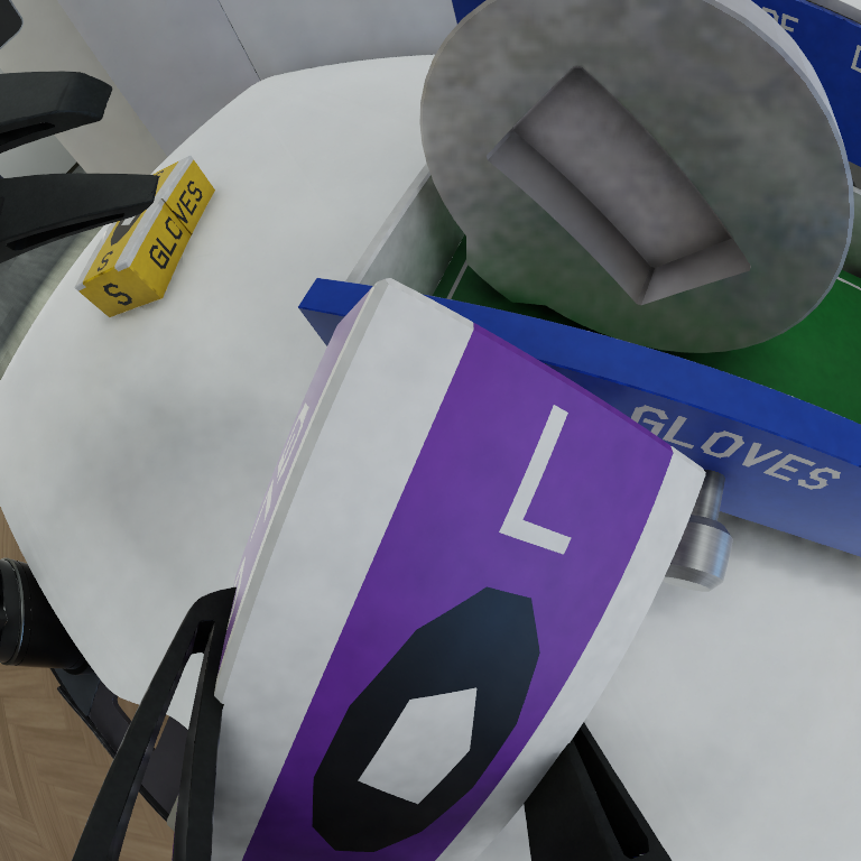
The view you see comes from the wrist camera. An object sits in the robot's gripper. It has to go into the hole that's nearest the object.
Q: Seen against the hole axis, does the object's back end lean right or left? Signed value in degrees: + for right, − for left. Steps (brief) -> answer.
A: Leading end at (520, 388)
50 mm back along its center line: (414, 626)
If it were straight, that would be at (379, 628)
The difference has a component of 29.6 px right
At about 5.48 px/mm, that's 29.6 / 5.48 = 5.4 mm
Its back end leans asin(5.4 / 50) = 6° that way, so its leading end points left
=> 6
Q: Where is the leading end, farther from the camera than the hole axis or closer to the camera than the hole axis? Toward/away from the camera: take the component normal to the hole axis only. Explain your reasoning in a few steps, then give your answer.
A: Leading end at (520, 388), hole at (618, 203)
Gap along the axis ≈ 66.1 mm
Pushed straight in, it lands at (622, 192)
Its miss has a component of 11.1 px closer to the camera
Scale that way ≈ 2.75 px/mm
Offset = 11.1 / 2.75 = 4.0 mm
=> Closer
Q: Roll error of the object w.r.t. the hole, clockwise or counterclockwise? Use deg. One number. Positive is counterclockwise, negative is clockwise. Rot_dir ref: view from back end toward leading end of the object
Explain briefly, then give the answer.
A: Across its leading end, its midline runs from (354, 302) to (633, 453)
Matched to the hole, that would run from (354, 303) to (635, 454)
So it's rolled about 1° clockwise
=> -1
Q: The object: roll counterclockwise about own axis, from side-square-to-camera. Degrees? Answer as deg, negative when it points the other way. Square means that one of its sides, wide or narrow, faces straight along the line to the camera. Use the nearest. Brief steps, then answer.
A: Across its leading end, its midline runs from (354, 302) to (633, 453)
Square to the camera, that would run from (360, 325) to (677, 459)
So it's rolled about 28° clockwise
=> -28
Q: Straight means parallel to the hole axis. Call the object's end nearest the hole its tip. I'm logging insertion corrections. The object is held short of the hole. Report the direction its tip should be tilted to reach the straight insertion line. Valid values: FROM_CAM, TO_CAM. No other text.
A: FROM_CAM
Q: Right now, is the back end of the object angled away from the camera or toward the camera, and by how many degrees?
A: Away from the camera, 13 degrees
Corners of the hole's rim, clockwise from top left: (577, 62), (753, 269), (638, 306), (484, 157)
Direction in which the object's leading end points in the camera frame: [0.40, -0.92, 0.03]
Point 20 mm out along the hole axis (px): (597, 246)
